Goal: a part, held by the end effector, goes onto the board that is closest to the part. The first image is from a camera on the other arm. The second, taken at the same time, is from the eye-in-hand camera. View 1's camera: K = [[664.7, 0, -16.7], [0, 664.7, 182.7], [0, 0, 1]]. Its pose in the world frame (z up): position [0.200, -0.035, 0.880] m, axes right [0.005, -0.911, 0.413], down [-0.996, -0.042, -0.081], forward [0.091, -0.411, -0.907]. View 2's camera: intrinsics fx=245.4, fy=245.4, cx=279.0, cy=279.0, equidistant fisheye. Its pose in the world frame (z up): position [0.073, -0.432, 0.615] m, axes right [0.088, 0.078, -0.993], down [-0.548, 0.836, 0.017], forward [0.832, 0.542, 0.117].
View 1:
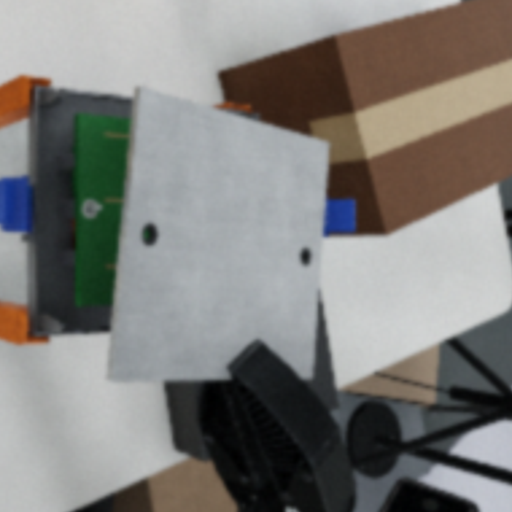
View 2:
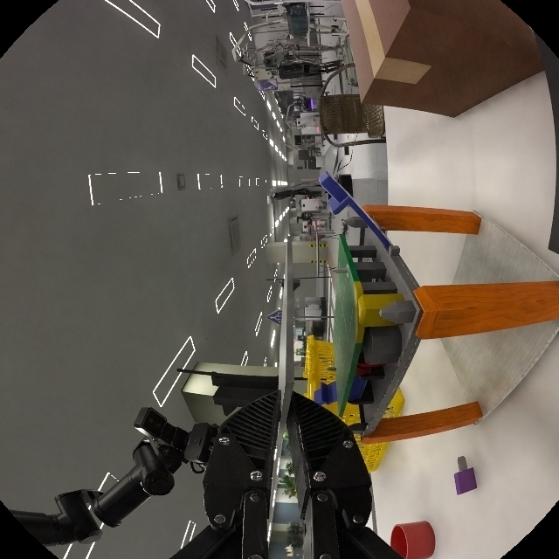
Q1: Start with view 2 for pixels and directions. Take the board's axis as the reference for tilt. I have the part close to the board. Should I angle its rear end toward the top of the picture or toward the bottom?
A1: Bottom
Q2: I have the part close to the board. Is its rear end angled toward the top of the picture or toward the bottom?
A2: Top
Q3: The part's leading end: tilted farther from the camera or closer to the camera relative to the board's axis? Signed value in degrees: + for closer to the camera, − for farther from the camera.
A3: -7
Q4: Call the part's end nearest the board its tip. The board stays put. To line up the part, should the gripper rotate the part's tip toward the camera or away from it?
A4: Rotate the tip 7° toward the camera.
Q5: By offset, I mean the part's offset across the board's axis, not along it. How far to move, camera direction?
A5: 7.0 mm away from the camera.
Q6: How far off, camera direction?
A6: 7.0 mm too close to the camera.
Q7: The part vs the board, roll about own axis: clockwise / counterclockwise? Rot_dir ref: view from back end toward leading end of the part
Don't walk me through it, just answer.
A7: clockwise
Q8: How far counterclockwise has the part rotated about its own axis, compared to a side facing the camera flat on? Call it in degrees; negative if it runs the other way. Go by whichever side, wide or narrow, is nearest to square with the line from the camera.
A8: 34
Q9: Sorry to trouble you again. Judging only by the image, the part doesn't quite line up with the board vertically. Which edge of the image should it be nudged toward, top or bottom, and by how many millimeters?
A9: Top, 19.3 mm
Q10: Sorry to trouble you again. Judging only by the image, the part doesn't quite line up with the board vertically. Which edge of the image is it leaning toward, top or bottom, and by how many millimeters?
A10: Bottom, 19.3 mm
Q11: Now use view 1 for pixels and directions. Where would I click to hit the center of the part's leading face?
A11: (228, 246)
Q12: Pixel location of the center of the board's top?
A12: (176, 211)
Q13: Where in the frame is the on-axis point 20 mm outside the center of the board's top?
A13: (202, 209)
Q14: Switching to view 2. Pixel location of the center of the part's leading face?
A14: (286, 353)
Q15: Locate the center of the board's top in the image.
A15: (341, 329)
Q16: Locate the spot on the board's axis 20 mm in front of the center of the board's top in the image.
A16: (317, 329)
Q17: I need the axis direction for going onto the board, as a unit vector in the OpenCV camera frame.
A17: [0.99, -0.02, -0.12]
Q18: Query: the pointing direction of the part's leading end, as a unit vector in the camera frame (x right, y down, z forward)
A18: [1.00, 0.05, 0.00]
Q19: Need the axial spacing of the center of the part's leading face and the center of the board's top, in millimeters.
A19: 45.6 mm
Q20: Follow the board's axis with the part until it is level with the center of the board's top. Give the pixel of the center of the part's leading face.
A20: (342, 352)
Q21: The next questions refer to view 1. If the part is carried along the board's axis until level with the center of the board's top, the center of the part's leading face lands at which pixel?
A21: (166, 245)
